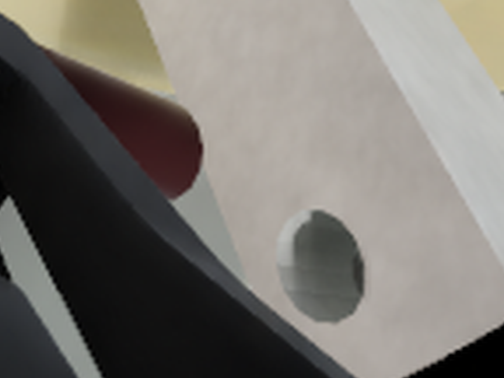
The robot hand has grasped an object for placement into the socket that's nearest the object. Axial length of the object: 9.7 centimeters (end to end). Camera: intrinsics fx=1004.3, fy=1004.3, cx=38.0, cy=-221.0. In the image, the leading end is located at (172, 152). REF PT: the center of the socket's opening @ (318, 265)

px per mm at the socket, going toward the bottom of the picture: 8.2
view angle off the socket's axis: 34°
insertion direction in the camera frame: [0.74, 0.36, 0.57]
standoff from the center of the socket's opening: 35.1 mm
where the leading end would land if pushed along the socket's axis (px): (343, 192)

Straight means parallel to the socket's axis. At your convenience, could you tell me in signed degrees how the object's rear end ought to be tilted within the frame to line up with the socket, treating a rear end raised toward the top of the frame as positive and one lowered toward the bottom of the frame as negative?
-5°

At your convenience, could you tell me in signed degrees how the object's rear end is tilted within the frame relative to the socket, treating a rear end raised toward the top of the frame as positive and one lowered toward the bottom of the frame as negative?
+5°

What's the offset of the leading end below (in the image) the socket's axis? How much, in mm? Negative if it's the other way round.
-9.5

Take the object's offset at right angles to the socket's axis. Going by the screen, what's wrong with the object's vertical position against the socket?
It's high

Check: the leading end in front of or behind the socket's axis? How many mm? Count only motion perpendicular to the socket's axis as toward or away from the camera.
3.1 mm in front

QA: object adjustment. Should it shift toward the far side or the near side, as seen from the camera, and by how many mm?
Far side, 3.1 mm
